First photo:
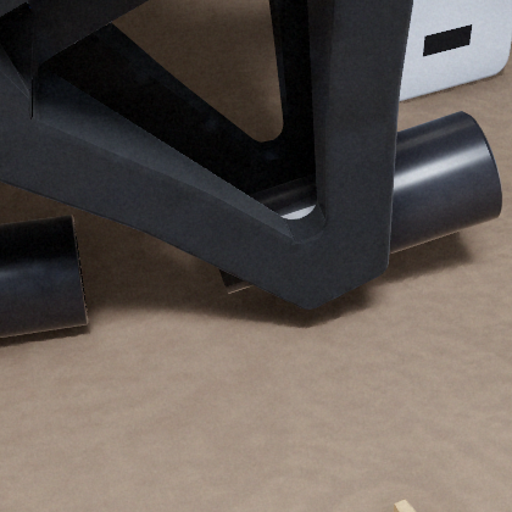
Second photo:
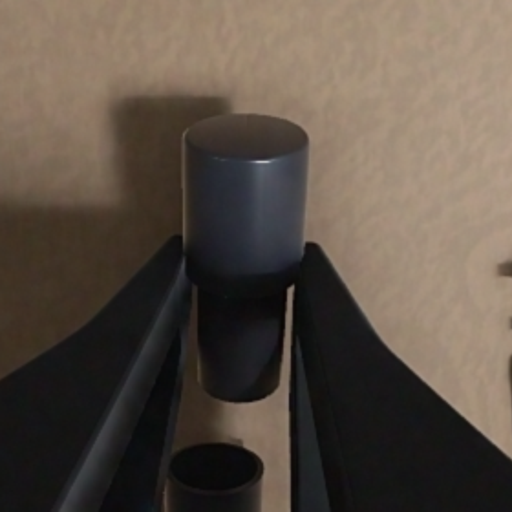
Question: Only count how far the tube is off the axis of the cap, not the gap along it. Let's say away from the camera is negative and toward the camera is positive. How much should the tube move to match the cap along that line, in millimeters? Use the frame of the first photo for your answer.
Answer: -5.0 mm
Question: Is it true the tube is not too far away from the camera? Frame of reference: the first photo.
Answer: Yes
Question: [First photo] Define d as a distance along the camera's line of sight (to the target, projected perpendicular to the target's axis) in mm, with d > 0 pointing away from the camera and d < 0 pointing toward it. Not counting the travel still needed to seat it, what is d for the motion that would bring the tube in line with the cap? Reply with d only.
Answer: 5.0
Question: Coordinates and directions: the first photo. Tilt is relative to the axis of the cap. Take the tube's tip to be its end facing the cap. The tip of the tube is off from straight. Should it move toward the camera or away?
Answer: toward
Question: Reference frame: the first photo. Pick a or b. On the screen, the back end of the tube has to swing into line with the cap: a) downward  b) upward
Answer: a
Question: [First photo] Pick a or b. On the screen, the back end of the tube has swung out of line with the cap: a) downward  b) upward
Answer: b
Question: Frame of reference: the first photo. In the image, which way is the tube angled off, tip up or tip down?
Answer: Tip down
